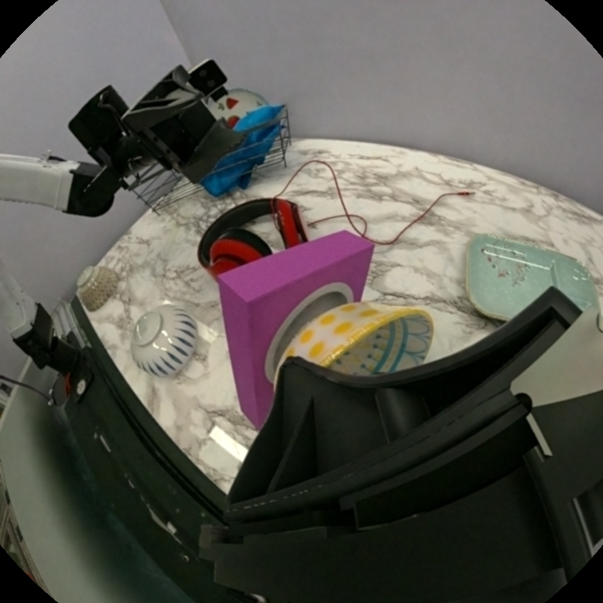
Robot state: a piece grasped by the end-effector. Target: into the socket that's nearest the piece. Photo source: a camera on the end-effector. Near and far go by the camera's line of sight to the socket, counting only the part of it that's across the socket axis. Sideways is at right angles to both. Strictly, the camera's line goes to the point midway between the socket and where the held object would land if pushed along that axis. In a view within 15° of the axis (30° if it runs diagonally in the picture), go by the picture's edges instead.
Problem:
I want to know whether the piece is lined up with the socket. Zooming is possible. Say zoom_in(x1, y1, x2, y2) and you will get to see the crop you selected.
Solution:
zoom_in(210, 230, 390, 410)
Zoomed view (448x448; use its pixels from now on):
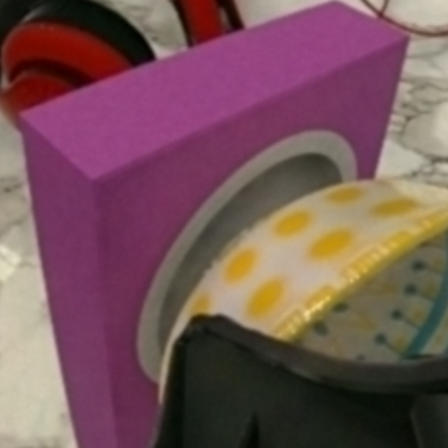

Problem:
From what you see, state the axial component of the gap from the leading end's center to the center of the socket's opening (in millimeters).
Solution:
6 mm

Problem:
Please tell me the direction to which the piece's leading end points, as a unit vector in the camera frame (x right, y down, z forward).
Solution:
[-0.51, -0.52, 0.69]

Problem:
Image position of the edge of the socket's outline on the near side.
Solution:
(205,225)

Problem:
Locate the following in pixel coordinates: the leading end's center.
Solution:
(271,280)

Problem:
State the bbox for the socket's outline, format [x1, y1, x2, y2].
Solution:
[157, 153, 343, 369]

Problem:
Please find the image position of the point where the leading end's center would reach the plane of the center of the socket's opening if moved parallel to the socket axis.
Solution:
(257,268)

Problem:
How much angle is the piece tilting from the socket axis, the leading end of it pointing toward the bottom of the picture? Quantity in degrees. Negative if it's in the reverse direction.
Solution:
-8

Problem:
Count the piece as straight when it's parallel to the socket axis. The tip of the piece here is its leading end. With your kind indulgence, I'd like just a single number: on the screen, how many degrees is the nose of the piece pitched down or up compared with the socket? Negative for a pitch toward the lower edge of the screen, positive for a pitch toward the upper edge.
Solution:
+8°

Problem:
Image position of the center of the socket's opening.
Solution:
(258,268)

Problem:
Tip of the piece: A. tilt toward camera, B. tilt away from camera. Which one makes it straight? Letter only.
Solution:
A

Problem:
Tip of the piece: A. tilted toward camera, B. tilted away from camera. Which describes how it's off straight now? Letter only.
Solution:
B

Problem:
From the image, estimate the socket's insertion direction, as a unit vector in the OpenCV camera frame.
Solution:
[-0.68, -0.50, 0.54]
